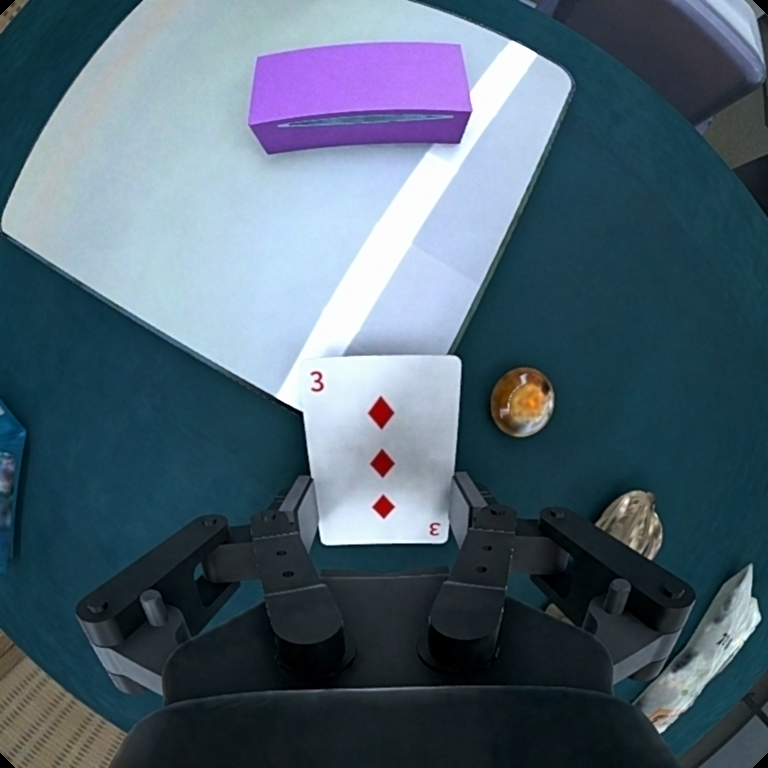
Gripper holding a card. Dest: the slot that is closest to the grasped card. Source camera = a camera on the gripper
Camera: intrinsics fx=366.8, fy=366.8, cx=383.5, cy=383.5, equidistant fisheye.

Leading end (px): x=379, y=356
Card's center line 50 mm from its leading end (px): x=382, y=477
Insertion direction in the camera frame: [-0.04, -0.99, -0.11]
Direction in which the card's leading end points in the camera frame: [-0.02, -0.94, -0.34]
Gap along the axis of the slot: 92.4 mm
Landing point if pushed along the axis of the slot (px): x=370, y=121
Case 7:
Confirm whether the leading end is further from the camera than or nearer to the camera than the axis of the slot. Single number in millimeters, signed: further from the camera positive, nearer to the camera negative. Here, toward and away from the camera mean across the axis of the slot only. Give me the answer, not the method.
+1.5
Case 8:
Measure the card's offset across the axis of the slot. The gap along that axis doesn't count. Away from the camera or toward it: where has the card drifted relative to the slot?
Away from it
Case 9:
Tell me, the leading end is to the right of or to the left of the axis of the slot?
Right
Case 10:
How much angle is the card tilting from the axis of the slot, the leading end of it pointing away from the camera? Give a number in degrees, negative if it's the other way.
-14
